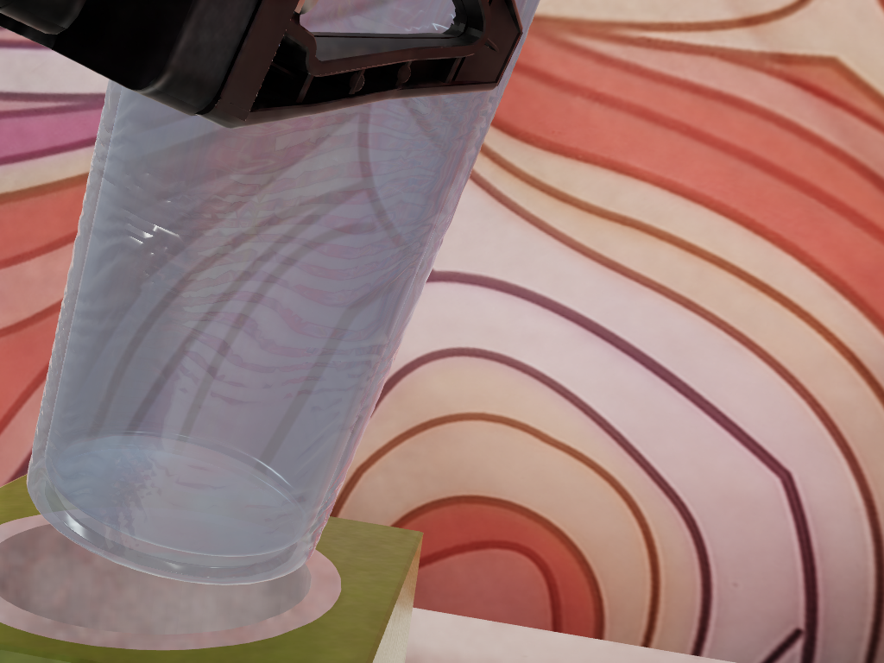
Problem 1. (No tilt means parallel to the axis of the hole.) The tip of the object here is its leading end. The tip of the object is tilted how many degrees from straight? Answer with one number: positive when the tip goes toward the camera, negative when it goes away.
-8°
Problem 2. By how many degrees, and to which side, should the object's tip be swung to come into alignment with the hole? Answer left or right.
9 degrees, right
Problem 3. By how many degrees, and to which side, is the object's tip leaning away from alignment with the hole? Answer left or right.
9 degrees, left
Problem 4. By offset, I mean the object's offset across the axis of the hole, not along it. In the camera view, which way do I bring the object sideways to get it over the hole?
To the left
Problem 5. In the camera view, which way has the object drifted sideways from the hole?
To the right
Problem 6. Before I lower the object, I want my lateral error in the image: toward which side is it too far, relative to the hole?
The right.
